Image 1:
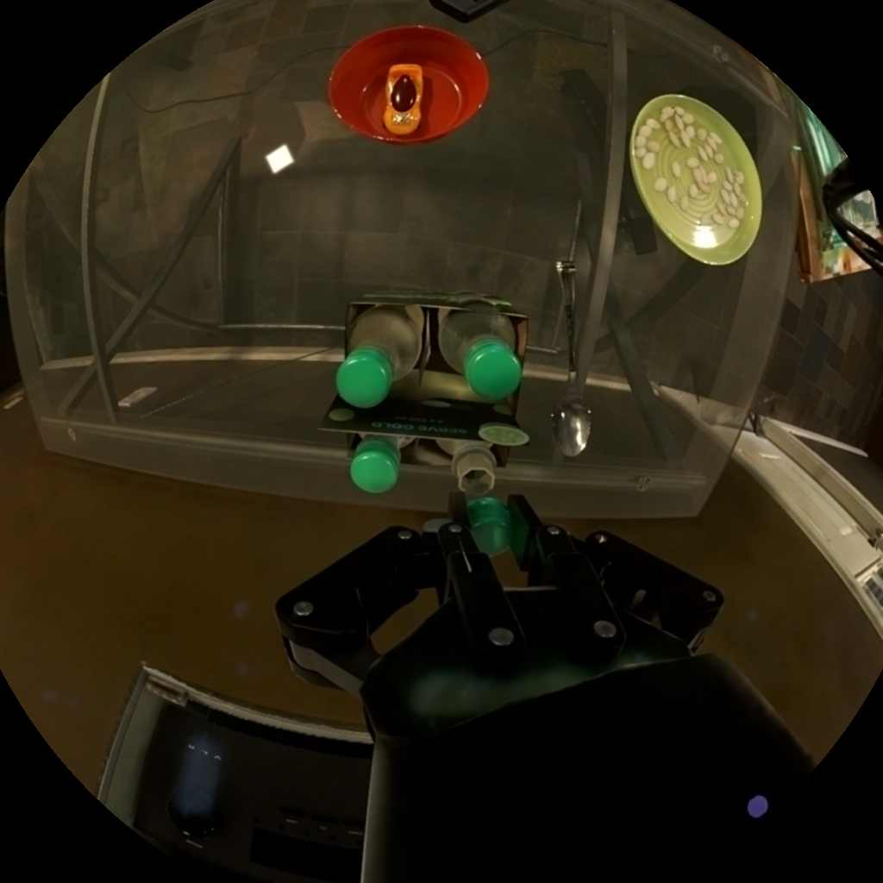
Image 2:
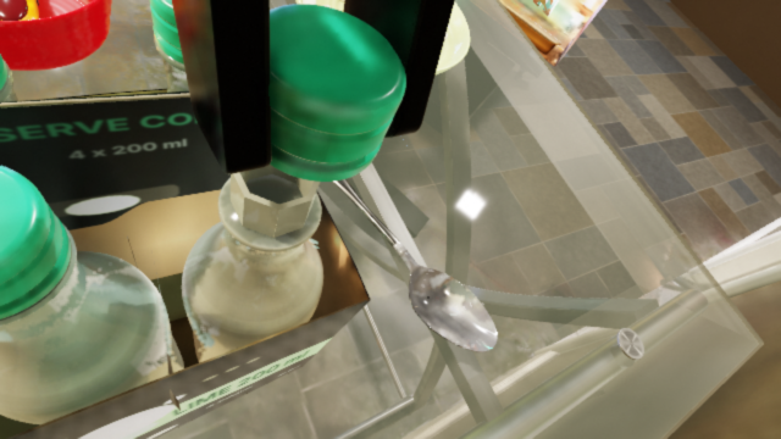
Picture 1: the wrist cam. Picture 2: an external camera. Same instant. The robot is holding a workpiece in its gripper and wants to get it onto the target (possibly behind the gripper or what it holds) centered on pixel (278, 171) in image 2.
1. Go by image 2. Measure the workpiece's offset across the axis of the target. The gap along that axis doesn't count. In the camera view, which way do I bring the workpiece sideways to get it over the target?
To the left
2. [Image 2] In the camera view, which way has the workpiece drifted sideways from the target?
To the right
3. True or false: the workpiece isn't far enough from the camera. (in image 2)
True
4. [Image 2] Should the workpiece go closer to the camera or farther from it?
Farther
